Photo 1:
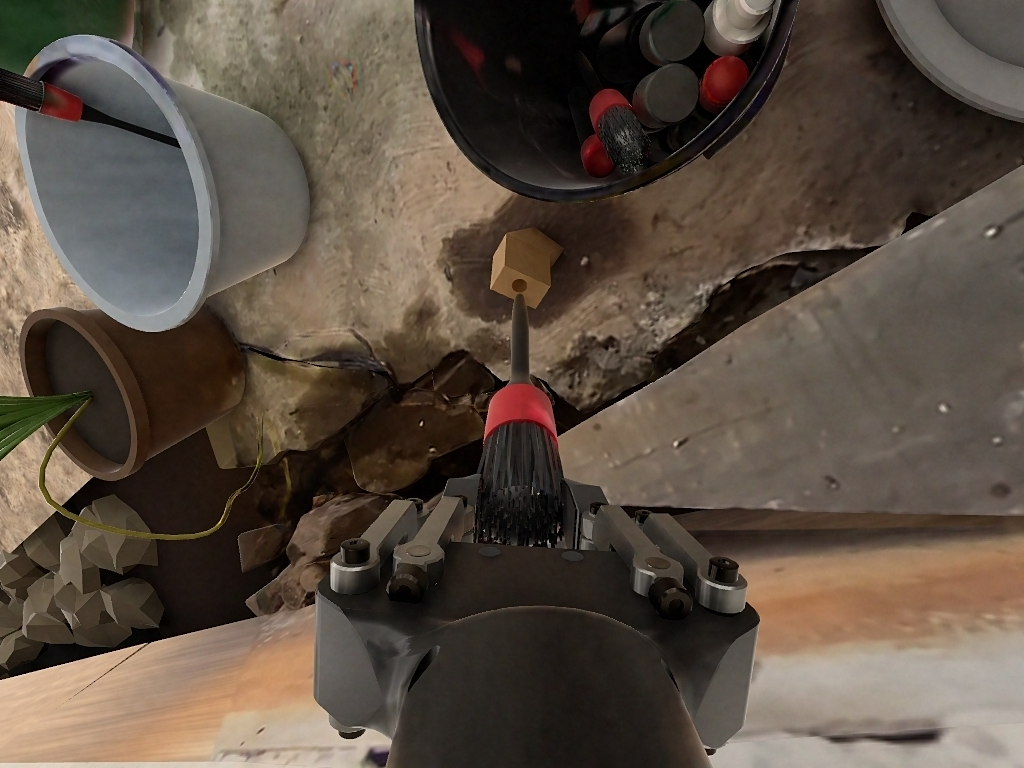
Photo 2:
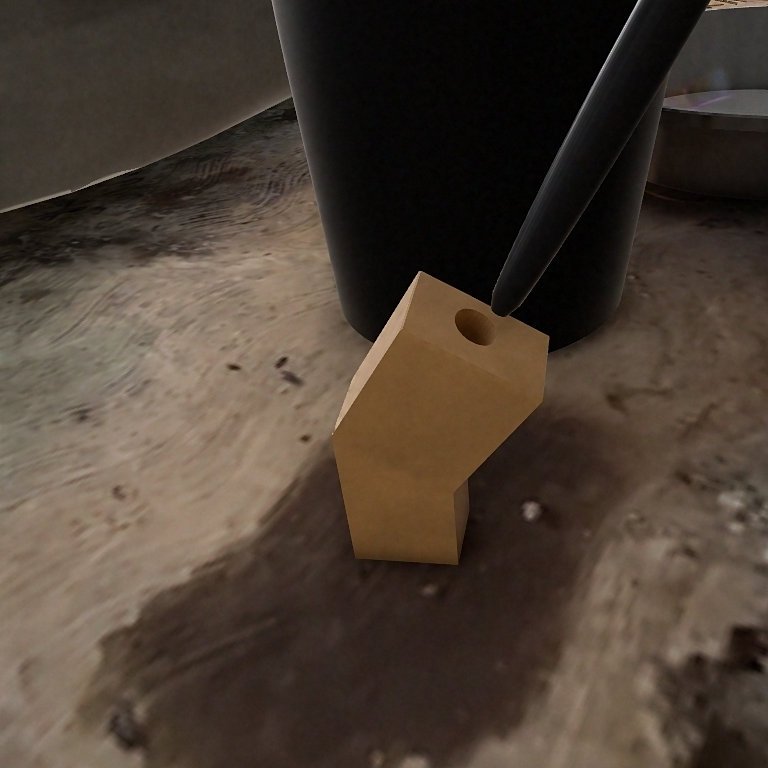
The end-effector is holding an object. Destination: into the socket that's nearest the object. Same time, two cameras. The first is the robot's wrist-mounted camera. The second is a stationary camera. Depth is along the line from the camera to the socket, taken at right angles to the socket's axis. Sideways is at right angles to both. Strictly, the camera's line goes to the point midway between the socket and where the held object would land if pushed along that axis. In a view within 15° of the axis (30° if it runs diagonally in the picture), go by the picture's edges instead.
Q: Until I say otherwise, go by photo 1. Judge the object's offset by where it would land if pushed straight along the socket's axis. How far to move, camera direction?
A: 2.7 mm toward the camera.
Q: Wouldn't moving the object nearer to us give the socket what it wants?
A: Yes
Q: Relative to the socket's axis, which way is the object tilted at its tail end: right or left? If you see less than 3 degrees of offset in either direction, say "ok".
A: ok
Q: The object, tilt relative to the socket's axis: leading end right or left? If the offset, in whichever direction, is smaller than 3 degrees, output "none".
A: none
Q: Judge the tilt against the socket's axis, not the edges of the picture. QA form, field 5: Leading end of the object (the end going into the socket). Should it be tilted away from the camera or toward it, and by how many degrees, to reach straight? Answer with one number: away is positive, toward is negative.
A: -12°
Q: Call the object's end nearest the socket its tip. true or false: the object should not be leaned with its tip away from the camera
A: true
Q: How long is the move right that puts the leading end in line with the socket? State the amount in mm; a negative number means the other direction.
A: -0.3
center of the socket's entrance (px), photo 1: [519, 285]
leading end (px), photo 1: [519, 296]
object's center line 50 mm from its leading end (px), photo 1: [520, 327]
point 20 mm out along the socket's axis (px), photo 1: [519, 302]
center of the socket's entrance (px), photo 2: [475, 326]
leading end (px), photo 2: [499, 311]
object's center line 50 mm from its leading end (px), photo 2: [619, 98]
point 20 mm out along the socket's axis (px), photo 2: [520, 268]
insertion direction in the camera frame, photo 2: [-0.39, 0.58, 0.72]
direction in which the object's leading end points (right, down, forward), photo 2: [-0.36, 0.73, 0.58]
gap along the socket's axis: 8.8 mm
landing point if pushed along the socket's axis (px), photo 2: [480, 335]
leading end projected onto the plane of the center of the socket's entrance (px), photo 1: [519, 289]
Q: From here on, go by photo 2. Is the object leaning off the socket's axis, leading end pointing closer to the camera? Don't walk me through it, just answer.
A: yes
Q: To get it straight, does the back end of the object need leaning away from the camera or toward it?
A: Toward the camera
